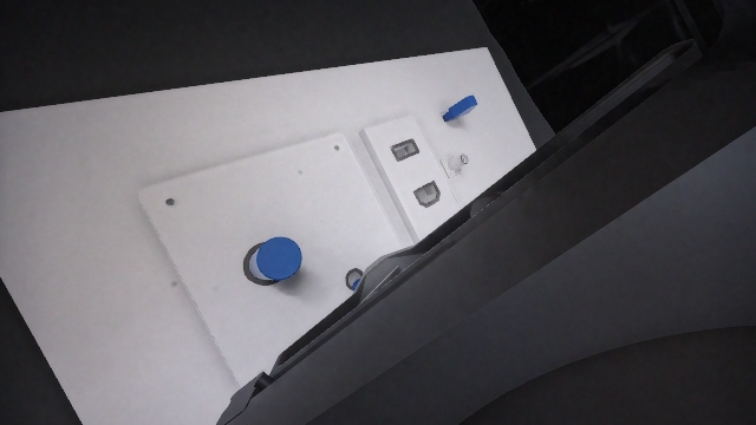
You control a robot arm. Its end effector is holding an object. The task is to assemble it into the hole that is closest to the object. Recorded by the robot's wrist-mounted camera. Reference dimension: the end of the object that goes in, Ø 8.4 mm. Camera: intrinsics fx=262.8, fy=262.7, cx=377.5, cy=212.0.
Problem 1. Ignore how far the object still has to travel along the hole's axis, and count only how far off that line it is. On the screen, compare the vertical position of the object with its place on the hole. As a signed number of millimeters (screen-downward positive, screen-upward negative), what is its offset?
+4.1 mm
